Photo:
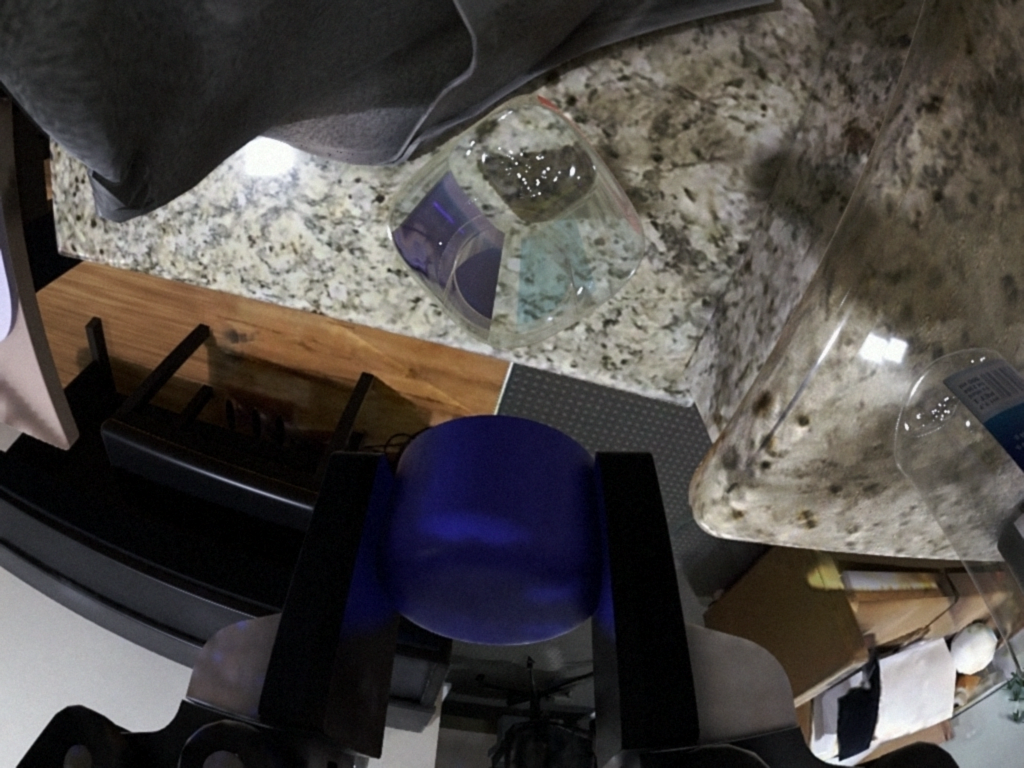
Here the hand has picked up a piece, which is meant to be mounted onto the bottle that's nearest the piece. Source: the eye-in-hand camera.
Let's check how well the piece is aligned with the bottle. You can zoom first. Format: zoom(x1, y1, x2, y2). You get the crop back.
zoom(190, 100, 720, 630)
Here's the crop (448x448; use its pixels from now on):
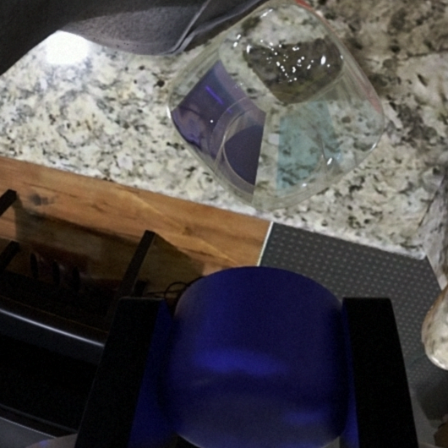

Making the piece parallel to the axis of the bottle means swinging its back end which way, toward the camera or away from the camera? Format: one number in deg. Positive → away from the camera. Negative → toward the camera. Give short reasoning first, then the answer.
If it were straight, the piece would be seen about 47° from end-on
It's seen about 50° from end-on
Its back end leans 50 - 47 = 3° away from the camera, so its leading end points toward the camera
=> -3

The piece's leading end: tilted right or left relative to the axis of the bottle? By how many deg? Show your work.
Leading end at [261, 330]
20 mm back along its center line: [251, 430]
If it were straight, that would be at [254, 428]
The difference has a component of 3.7 px left
At about 6.78 px/mm, that's 3.7 / 6.78 = 0.5 mm
Its back end leans asin(0.5 / 20) = 1° that way, so its leading end points right
=> right, 1°

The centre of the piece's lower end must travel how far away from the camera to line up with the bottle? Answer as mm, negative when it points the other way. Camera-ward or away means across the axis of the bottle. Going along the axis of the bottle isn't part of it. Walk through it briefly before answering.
Leading end at [261, 330], bottle at [270, 178]
Gap along the axis ≈ 31.7 mm
Pushed straight on, it lands at [267, 232]
Its miss has a component of 54.0 px away from the camera
Scale that way ≈ 3.76 px/mm
Offset = 54.0 / 3.76 = 14.4 mm
=> -14.4
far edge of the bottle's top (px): [267, 226]
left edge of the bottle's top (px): [212, 174]
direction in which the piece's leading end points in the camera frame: [0.06, -0.60, 0.80]
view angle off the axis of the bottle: 26°
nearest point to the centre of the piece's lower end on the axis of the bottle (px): [263, 268]
